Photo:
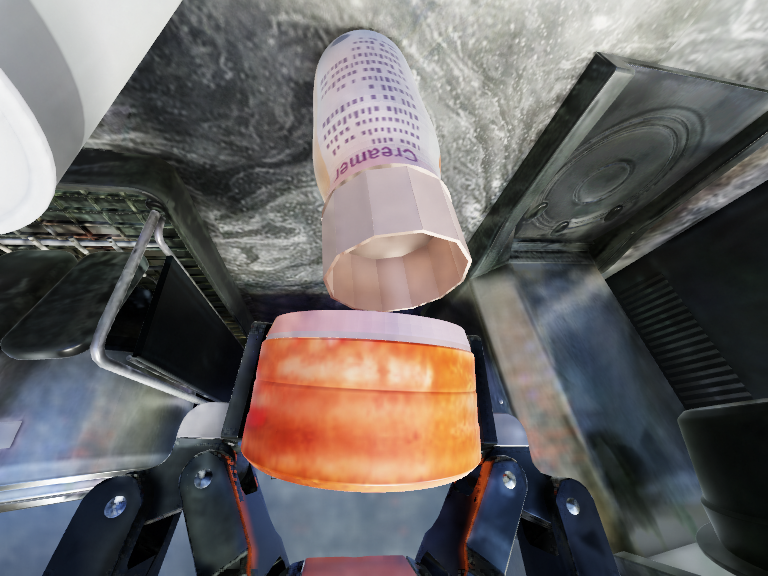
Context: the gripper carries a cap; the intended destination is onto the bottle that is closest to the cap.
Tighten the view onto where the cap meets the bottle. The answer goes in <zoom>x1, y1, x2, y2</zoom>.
<zoom>70, 116, 530, 576</zoom>
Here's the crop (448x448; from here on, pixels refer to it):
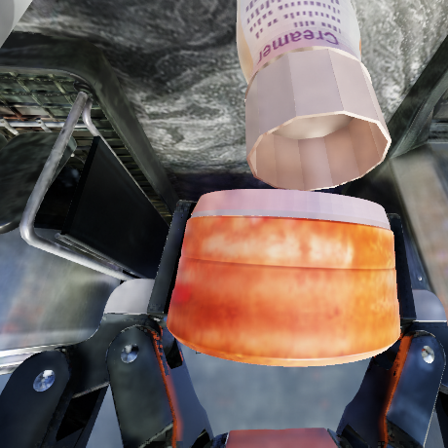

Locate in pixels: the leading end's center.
[292, 208]

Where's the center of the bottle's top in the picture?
[319, 159]

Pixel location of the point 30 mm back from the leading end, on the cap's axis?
[287, 296]

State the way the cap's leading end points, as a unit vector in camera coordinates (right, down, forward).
[0.05, -0.96, 0.29]

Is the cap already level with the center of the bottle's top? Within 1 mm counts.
no

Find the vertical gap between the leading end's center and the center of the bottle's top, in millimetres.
26 mm

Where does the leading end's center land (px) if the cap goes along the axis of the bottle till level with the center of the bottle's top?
[286, 150]

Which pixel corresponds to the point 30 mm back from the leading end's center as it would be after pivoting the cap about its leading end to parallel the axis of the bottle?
[302, 296]

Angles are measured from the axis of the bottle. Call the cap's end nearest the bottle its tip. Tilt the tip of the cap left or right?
Left

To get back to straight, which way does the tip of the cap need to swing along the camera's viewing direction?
Away from the camera

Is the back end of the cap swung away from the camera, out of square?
Yes

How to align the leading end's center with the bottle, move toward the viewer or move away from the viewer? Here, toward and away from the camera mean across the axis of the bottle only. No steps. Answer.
away

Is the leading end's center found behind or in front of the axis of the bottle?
in front

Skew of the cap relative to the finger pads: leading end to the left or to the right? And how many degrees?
0 degrees
